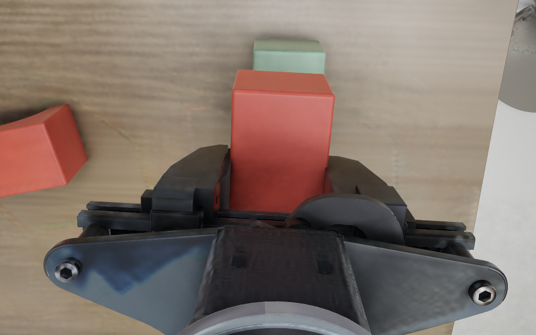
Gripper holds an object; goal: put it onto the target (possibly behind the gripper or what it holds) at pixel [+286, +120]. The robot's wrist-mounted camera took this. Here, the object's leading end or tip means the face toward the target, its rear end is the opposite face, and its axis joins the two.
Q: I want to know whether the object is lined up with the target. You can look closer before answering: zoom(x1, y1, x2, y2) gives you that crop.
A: zoom(90, 0, 400, 310)
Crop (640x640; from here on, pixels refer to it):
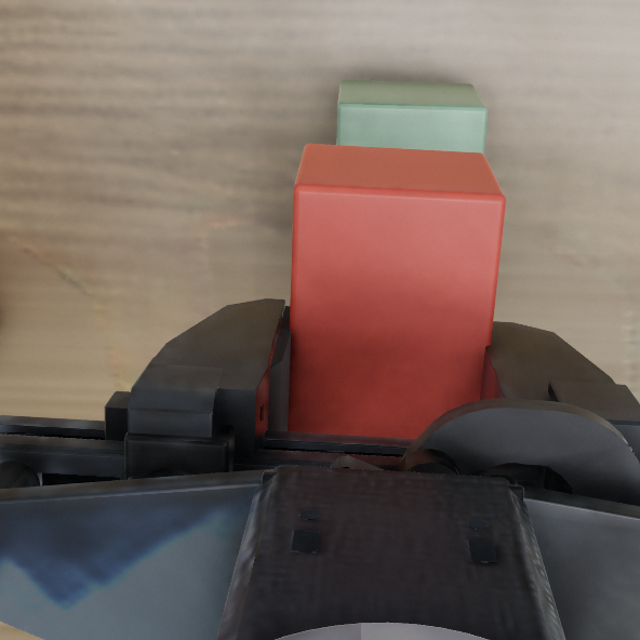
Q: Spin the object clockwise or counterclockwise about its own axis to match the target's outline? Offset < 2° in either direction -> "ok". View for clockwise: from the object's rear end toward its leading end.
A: ok
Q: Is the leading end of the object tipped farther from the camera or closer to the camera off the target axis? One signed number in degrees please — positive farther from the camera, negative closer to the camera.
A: 1
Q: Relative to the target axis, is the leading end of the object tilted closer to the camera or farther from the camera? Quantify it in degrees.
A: farther, 1°
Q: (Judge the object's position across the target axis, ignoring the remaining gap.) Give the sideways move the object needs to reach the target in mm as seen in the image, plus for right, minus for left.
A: +5 mm
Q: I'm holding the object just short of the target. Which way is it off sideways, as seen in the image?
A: Left.
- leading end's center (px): (384, 316)
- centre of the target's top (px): (406, 248)
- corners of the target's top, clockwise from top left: (335, 101), (490, 106), (469, 380), (330, 376)
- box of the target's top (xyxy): [330, 101, 490, 380]
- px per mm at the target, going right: 4.8
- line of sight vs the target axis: 18°
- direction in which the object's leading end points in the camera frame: [0.00, -0.38, 0.93]
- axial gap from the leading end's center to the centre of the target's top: 39 mm
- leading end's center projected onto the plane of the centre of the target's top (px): (380, 249)
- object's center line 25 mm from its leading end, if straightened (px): (387, 375)
